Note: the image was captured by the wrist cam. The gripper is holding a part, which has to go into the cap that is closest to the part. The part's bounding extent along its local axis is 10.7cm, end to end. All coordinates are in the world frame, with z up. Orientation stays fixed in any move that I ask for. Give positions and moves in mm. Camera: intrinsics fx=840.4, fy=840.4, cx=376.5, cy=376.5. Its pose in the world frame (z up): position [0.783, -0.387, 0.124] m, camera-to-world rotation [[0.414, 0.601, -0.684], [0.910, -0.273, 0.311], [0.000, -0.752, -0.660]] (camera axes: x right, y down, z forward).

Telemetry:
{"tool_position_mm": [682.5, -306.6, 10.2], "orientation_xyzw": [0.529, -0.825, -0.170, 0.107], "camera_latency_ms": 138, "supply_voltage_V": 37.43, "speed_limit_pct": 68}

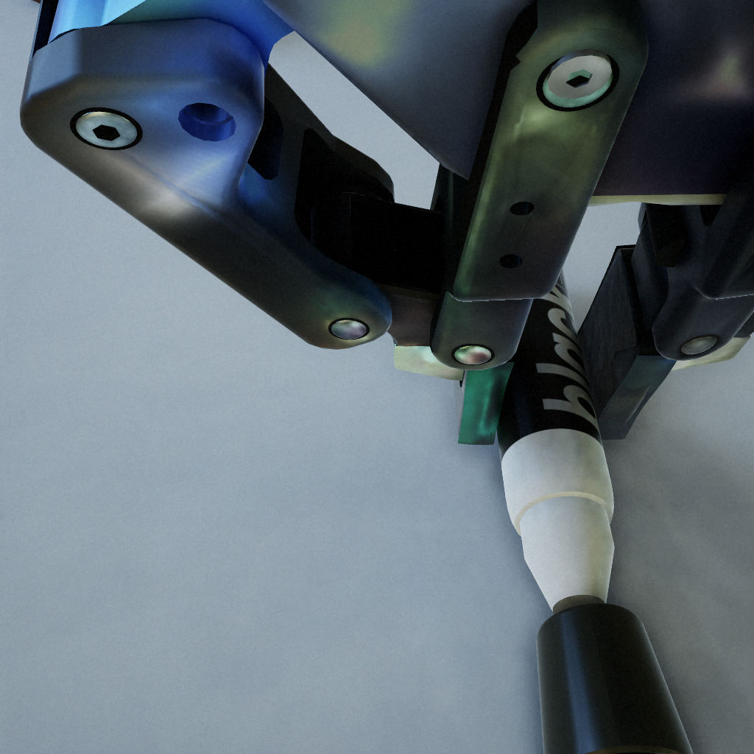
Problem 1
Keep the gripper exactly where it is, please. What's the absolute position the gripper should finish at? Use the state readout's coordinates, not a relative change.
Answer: [682.5, -306.6, 10.2]

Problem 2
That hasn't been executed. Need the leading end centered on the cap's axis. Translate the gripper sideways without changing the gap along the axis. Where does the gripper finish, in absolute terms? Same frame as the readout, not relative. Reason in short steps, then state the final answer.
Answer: Now at [682.5, -306.6, 10.2]
Move by [0.5, 1.2, -2.0]
x: 682.5 + 0.5 = 683.0
y: -306.6 + 1.2 = -305.4
z: 10.2 - 2.0 = 8.2
So: [683.0, -305.4, 8.2]
